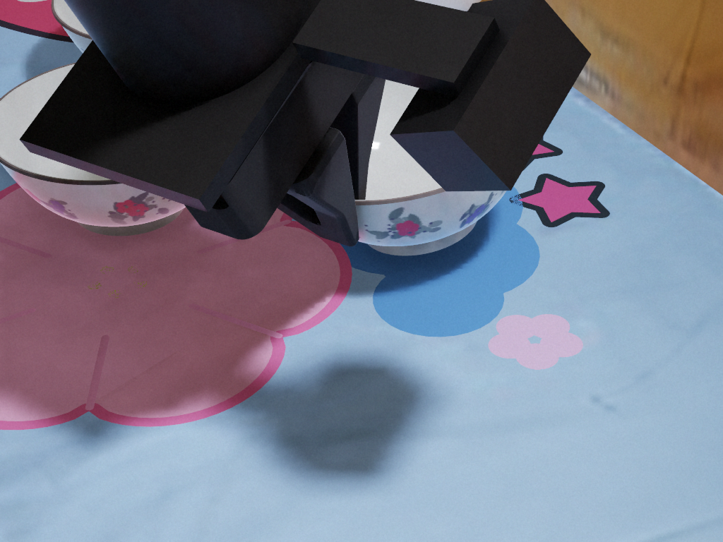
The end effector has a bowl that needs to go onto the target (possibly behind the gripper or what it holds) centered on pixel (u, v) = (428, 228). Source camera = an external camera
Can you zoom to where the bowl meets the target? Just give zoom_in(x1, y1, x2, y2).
zoom_in(270, 20, 710, 460)
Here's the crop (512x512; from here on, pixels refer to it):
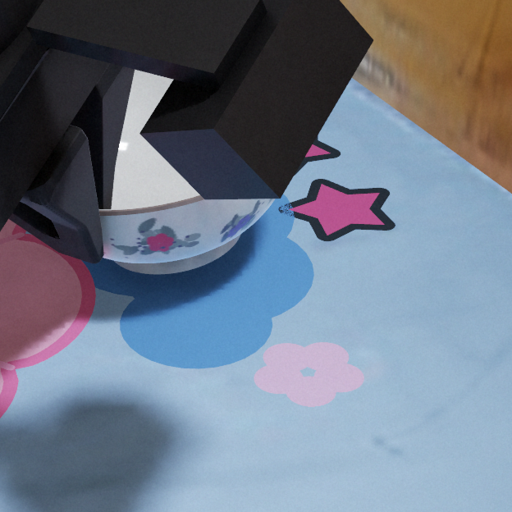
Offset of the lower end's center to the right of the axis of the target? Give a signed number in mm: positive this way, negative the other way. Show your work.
Lower end at (174,235), target at (184,242)
Gap along the axis ≈ 6.1 mm
Pushed straight on, it lands at (175,253)
Its miss has a component of 9.7 px to the left
Scale that way ≈ 3.4 px/mm
Offset = 9.7 / 3.4 = 2.9 mm
Answer: -2.9
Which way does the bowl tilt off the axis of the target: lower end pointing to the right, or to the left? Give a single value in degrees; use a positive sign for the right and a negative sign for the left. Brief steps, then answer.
Lower end at (174,235)
20 mm back along its center line: (162,177)
If it were straight, that would be at (173,176)
The difference has a component of 11.1 px to the left
At about 3.51 px/mm, that's 11.1 / 3.51 = 3.2 mm
Its tail end leans asin(3.2 / 20) = 9° that way, so its lower end points to the right
Answer: 9
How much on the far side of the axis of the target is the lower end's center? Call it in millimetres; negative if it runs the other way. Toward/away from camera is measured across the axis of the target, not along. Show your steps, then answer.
Lower end at (174,235), target at (184,242)
Gap along the axis ≈ 6.1 mm
Pushed straight on, it lands at (175,253)
Its miss has a component of 10.9 px nearer to the camera
Scale that way ≈ 1.85 px/mm
Offset = 10.9 / 1.85 = 5.9 mm
Answer: -5.9
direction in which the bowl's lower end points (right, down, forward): [0.19, 0.82, 0.54]
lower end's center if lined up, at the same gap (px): (184,224)
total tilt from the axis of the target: 9 degrees
